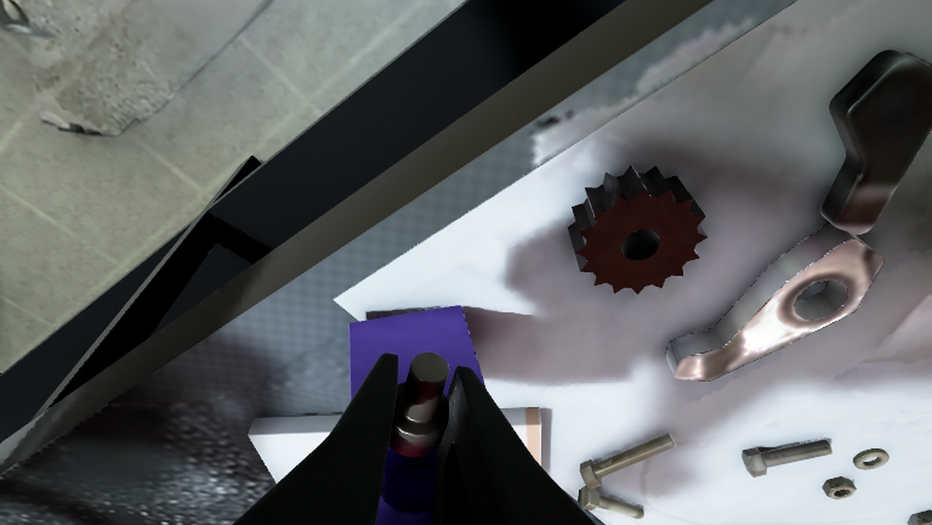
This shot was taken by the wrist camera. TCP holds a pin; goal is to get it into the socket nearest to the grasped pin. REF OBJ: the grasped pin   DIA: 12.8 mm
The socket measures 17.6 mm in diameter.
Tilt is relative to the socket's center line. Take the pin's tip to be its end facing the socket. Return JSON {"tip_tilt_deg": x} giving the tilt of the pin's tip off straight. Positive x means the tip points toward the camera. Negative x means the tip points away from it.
{"tip_tilt_deg": -5}

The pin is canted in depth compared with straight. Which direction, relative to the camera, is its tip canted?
Away from the camera

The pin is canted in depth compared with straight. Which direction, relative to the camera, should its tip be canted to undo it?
Toward the camera

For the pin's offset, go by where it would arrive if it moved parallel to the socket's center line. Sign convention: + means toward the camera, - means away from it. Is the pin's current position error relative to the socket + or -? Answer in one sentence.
The error is -.

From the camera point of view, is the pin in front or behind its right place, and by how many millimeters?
Behind, 1.8 mm

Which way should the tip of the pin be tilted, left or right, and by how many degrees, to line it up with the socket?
Right, 15 degrees

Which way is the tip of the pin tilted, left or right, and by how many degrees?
Left, 15 degrees

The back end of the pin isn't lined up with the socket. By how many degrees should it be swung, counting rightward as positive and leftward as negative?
-15°
